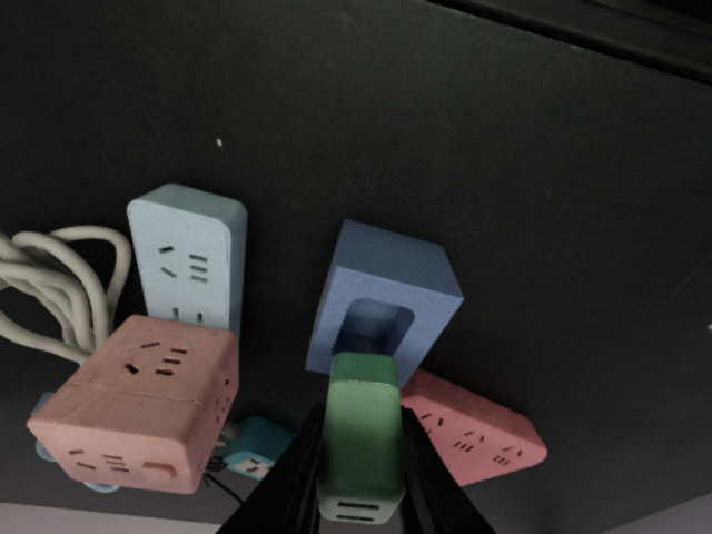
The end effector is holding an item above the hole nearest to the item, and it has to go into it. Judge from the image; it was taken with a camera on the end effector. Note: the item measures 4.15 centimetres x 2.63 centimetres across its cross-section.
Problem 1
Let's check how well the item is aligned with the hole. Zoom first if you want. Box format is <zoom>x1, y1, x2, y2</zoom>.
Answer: <zoom>200, 200, 520, 520</zoom>
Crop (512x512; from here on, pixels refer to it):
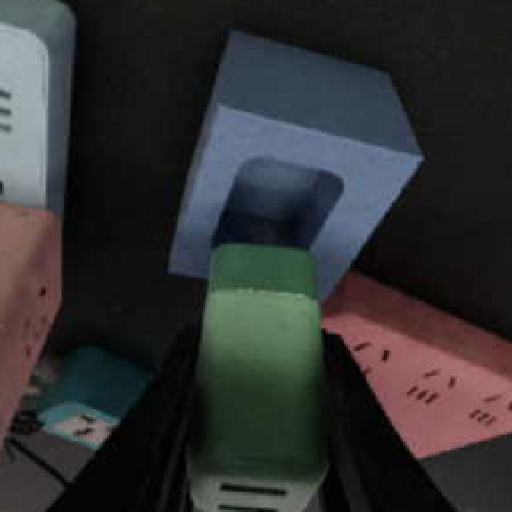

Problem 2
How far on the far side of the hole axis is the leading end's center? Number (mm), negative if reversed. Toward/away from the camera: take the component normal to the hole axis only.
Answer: 4.8

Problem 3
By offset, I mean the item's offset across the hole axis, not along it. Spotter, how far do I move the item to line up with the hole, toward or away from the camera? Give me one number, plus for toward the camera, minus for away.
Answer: +4.8 mm

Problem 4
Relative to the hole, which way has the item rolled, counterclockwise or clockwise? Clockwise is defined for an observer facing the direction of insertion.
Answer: counterclockwise

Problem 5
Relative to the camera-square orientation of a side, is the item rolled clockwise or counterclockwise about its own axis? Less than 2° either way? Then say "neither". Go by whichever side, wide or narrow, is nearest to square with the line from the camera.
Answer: clockwise

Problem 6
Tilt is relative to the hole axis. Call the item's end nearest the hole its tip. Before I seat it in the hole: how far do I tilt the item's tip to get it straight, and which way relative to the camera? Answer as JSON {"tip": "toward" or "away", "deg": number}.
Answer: {"tip": "away", "deg": 4}

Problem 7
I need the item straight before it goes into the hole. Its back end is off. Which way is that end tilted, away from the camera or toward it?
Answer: Away from the camera.

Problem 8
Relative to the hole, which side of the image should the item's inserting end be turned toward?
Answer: Left

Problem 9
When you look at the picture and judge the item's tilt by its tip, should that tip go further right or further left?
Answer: The tip should go further left.

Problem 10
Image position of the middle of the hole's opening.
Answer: (273, 218)

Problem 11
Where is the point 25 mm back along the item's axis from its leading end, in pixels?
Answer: (259, 319)

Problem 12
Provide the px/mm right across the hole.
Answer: 3.3

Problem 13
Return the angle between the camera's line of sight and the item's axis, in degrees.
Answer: 56

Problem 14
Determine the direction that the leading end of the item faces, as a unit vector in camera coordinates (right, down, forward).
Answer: [0.06, -0.64, 0.77]

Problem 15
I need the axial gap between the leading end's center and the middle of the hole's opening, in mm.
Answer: 2.8

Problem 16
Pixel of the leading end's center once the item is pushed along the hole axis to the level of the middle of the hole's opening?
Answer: (262, 229)

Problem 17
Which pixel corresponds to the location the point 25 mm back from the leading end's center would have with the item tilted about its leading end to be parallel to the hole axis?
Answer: (261, 315)
